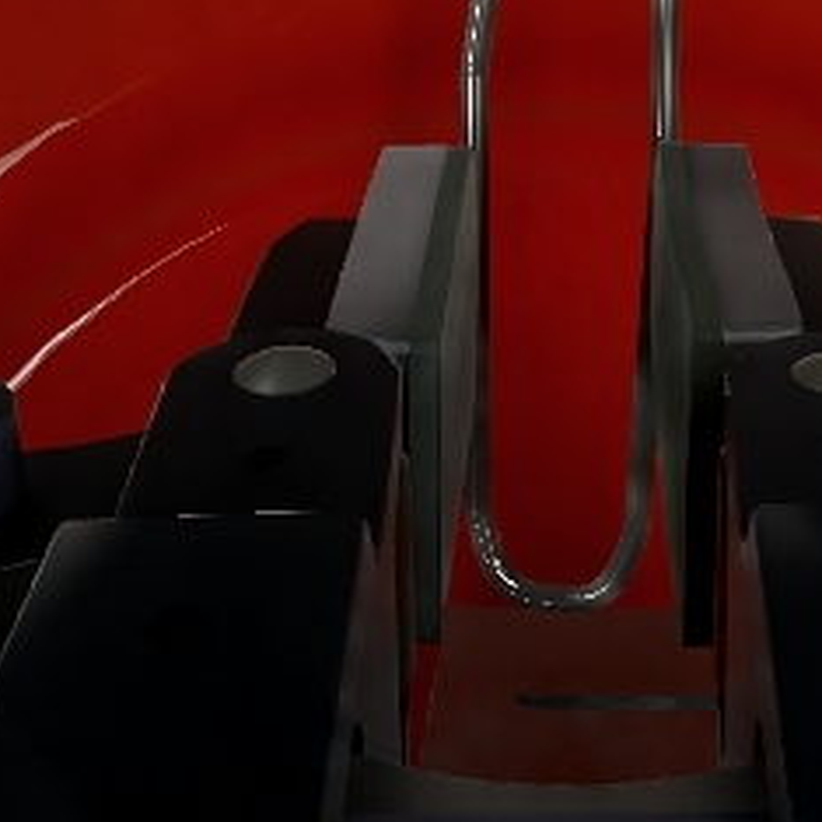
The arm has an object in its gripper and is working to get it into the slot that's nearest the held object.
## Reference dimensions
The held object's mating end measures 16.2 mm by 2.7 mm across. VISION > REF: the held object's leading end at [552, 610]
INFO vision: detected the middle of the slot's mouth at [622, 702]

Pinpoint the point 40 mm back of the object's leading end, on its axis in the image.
[565, 134]
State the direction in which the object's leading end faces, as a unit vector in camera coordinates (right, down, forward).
[-0.03, 0.96, 0.26]
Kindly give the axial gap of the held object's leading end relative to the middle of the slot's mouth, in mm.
5.2 mm
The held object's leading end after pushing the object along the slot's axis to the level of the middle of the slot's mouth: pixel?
[550, 671]
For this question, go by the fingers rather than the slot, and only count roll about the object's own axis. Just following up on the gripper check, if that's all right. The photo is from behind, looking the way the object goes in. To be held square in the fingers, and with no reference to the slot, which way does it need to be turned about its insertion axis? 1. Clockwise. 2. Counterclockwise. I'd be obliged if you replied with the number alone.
2
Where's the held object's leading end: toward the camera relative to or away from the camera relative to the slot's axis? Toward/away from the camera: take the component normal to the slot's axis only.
Away
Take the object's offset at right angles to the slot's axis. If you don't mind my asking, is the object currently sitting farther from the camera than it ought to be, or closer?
farther
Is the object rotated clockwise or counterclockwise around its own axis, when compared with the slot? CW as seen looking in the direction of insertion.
Clockwise
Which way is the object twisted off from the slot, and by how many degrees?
Clockwise, 16°
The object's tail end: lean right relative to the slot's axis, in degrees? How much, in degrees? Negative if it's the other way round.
0
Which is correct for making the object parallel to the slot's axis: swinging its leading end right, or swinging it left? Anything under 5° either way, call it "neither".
neither
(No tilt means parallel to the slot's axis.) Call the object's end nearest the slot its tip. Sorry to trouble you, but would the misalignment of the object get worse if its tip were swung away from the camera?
Yes
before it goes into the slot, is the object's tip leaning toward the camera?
no
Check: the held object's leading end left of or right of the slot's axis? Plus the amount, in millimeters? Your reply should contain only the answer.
Left, 5.9 mm
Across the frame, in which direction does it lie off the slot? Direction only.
left
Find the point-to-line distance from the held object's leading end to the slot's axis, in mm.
9.6 mm
